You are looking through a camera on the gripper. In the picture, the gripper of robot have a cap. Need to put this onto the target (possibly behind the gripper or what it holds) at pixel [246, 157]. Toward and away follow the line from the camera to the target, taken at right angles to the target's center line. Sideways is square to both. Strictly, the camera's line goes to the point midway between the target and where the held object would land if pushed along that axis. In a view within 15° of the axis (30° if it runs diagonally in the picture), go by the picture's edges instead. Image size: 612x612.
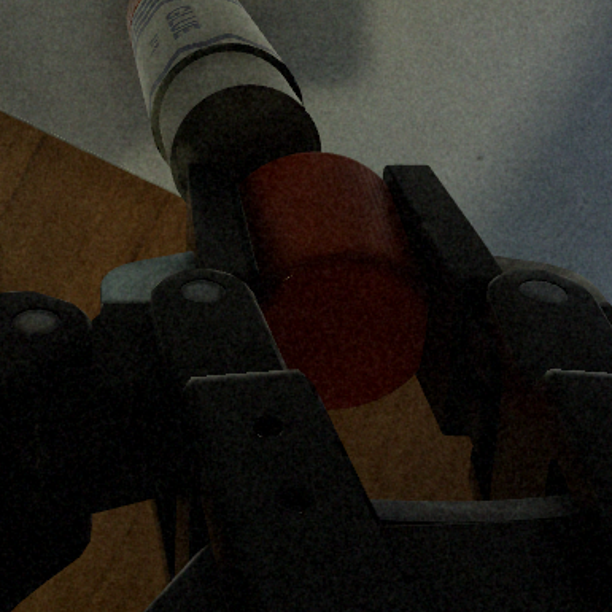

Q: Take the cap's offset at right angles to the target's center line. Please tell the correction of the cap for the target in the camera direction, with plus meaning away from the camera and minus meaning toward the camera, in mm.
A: -12.6 mm

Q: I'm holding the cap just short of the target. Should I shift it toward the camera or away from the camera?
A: I should shift it toward the camera.

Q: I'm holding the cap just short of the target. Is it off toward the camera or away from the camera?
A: It's off away from the camera.

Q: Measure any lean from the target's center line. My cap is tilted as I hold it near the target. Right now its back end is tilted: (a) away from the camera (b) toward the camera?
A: a

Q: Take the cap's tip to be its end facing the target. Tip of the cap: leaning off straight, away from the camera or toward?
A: Toward

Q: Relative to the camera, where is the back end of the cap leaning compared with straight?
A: Away from the camera

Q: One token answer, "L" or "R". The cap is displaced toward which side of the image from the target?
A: R

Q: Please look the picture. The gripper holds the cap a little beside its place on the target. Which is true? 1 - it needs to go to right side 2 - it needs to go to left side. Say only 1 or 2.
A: 2

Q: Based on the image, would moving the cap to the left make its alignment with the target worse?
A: No

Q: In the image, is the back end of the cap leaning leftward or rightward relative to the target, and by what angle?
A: Leftward, 7.6°

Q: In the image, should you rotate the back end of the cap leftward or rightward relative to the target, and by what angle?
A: Rightward, 7.6°

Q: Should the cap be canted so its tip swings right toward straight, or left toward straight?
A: Left
